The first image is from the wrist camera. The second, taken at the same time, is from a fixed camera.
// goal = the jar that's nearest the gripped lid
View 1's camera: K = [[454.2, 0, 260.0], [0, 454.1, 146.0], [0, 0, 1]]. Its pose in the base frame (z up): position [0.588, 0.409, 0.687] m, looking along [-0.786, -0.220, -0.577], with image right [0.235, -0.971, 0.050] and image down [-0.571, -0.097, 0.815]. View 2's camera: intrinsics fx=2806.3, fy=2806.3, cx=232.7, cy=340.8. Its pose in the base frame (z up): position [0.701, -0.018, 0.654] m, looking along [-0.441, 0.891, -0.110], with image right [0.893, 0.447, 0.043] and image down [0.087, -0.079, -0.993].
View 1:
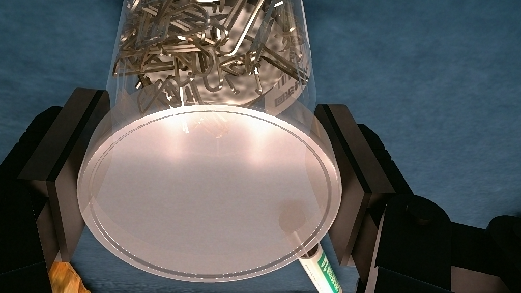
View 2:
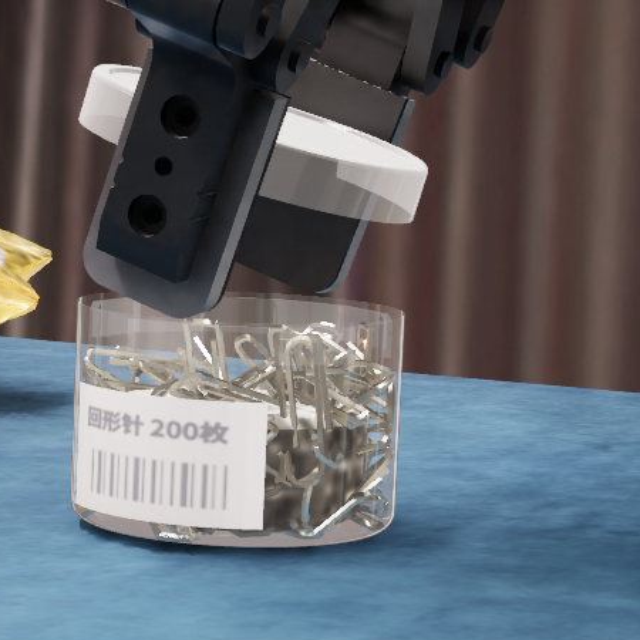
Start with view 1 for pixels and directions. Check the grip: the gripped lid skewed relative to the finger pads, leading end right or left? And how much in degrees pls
0°
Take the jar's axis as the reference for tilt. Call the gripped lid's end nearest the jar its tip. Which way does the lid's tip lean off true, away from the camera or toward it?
Away
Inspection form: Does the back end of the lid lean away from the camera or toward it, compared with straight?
The back end leans 15° toward the camera.
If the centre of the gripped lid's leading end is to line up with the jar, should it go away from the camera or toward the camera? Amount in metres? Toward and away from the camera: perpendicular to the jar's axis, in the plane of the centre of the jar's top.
0.000 m
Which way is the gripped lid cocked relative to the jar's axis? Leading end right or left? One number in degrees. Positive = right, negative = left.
0
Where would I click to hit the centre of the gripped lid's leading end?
(213, 180)
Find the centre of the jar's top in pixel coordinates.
(213, 103)
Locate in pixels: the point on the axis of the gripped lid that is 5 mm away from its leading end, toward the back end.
(213, 195)
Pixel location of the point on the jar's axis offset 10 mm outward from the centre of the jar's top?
(213, 133)
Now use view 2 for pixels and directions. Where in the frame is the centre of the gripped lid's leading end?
(246, 167)
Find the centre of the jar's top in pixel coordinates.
(241, 311)
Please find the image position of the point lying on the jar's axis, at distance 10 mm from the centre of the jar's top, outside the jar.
(243, 250)
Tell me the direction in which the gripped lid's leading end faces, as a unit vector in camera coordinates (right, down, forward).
[-0.29, 0.94, 0.18]
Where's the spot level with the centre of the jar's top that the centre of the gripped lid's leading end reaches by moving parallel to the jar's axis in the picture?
(240, 311)
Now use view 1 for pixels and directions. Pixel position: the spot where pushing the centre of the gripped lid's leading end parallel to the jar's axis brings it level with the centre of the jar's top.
(214, 103)
